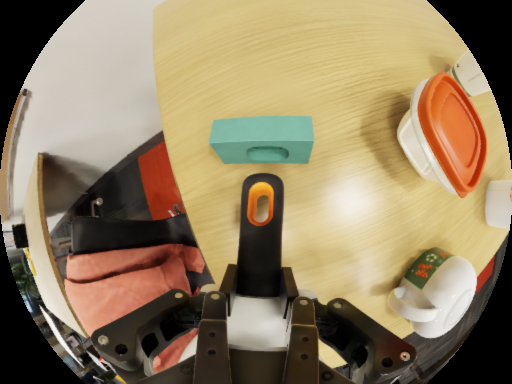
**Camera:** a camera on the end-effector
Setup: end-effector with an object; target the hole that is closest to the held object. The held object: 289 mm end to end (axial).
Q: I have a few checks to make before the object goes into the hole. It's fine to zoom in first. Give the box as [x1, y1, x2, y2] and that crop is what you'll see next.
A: [140, 80, 410, 350]
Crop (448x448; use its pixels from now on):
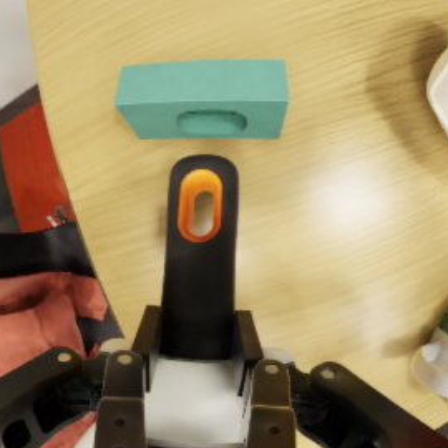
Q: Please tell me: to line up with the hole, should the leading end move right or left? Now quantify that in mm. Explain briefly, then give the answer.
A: Leading end at [205, 158], hole at [211, 122]
Gap along the axis ≈ 16.2 mm
Pushed straight in, it lands at [206, 131]
Its miss has a component of 4.1 px left
Scale that way ≈ 1.83 px/mm
Offset = 4.1 / 1.83 = 2.2 mm
So: 2.2 mm right
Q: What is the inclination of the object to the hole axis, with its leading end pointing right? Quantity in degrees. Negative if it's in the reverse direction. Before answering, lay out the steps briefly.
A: Leading end at [205, 158]
50 mm back along its center line: [201, 251]
If it were straight, that would be at [200, 251]
The difference has a component of 1.0 px right
At about 2.0 px/mm, that's 1.0 / 2.0 = 0.5 mm
Its rear end leans asin(0.5 / 50) = 1° that way, so its leading end points left
So: -1
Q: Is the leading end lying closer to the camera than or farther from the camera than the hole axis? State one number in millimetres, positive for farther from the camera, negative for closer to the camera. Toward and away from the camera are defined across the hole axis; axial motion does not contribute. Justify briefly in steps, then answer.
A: Leading end at [205, 158], hole at [211, 122]
Gap along the axis ≈ 16.2 mm
Pushed straight in, it lands at [206, 131]
Its miss has a component of 9.3 px farther from the camera
Scale that way ≈ 0.85 px/mm
Offset = 9.3 / 0.85 = 10.9 mm
So: 10.9
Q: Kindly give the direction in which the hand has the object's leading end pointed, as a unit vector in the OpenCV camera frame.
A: [0.05, -0.95, 0.29]
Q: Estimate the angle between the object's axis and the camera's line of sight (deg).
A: 67
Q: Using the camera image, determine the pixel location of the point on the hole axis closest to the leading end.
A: [210, 150]
